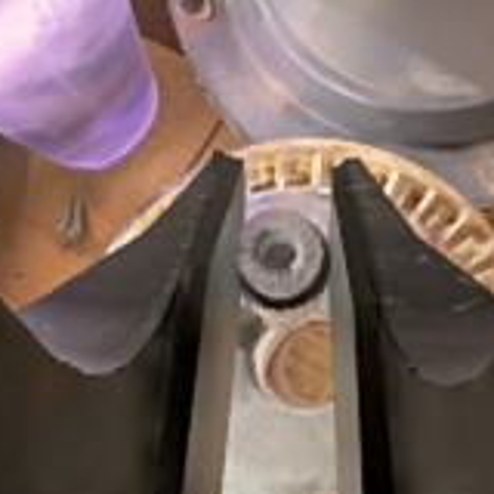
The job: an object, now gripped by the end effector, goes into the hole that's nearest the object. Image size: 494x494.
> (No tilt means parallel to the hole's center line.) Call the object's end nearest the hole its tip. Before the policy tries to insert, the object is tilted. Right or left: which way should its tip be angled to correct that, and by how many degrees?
Right, 5 degrees
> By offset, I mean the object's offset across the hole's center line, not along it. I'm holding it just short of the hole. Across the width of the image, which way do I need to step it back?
To the right.
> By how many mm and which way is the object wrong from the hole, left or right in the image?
3 mm left
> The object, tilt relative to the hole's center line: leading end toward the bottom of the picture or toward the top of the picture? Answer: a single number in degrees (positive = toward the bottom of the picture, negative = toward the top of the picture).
-1
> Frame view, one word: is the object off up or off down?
up
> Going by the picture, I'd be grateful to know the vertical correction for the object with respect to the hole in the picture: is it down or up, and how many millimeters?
Down, 14 mm
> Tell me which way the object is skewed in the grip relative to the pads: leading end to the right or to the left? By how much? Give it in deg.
right, 1 degree
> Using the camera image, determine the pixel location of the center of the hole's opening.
(303, 361)
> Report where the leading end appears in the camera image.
(285, 305)
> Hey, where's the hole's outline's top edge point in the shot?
(302, 312)
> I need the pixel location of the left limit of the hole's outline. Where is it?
(252, 361)
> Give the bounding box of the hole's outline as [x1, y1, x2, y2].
[252, 312, 353, 411]
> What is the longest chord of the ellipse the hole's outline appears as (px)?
101 px
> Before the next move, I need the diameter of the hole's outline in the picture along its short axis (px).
98 px
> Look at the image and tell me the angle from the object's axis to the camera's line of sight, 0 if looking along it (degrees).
4 degrees
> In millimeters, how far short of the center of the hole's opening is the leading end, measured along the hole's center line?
Unclear when looking along the axis: probably 4 to 32 mm. A side view would help.
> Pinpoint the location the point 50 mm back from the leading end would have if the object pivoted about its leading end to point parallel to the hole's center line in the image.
(263, 286)
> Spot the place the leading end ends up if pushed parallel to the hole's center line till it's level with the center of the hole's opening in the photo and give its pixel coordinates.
(291, 310)
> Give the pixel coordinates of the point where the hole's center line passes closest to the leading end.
(298, 360)
